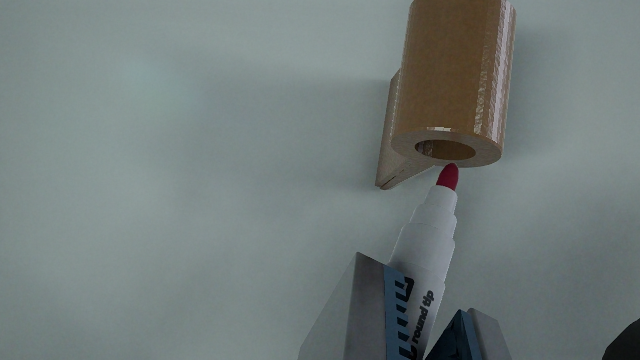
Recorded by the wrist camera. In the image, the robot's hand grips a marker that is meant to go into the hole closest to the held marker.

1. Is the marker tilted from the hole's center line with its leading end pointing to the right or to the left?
right

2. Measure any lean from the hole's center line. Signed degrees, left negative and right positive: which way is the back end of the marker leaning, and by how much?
-10°

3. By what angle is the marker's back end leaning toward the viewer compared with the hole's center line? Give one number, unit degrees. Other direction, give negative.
+14

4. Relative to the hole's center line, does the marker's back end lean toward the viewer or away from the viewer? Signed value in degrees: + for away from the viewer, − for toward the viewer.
-14
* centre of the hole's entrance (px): (444,150)
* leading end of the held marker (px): (453,164)
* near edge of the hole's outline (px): (445,140)
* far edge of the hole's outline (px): (443,159)
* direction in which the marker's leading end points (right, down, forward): [0.37, -0.83, 0.43]
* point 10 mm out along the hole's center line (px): (439,195)
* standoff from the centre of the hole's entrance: 0.28 cm
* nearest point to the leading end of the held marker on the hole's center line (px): (443,162)
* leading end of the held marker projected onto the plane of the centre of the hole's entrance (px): (454,151)
